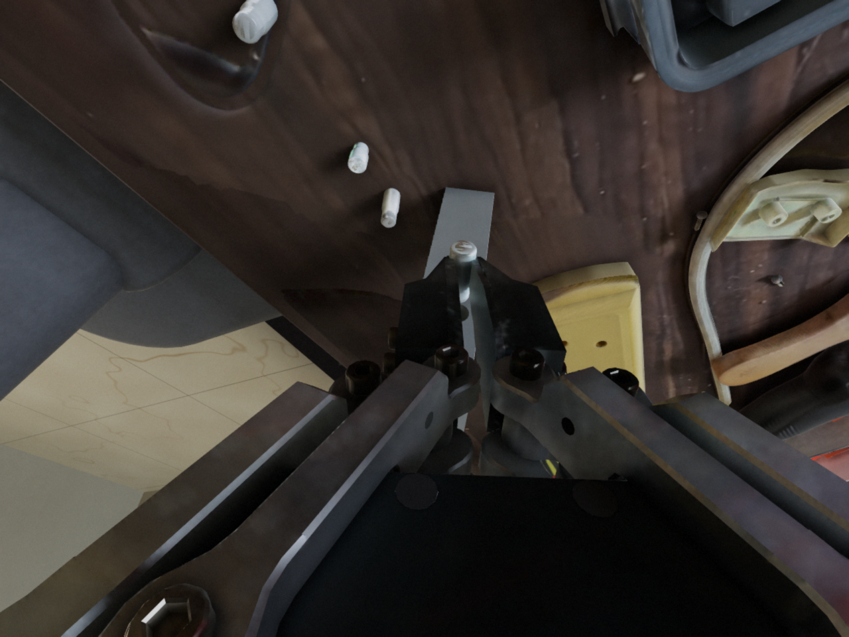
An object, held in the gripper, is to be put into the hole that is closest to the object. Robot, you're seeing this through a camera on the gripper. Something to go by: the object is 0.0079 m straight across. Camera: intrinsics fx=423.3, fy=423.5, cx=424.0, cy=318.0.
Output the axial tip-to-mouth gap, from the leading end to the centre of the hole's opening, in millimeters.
20 mm

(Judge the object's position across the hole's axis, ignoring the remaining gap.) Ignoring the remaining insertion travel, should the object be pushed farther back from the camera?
Yes.

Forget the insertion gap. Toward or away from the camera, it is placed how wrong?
Too much toward the camera

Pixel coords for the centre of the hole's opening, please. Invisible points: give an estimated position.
(457, 312)

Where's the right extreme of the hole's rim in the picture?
(469, 314)

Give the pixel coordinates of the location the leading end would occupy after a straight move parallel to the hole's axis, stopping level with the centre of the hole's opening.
(454, 333)

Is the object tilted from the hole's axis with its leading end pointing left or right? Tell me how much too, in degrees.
Right, 1 deg

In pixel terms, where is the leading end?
(458, 296)

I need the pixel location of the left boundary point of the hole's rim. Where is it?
(445, 311)

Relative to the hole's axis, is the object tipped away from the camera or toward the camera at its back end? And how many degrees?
Away, 5 deg

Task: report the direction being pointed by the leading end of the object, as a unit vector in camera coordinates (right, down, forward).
[-0.02, 0.70, 0.71]

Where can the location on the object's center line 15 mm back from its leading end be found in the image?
(462, 259)
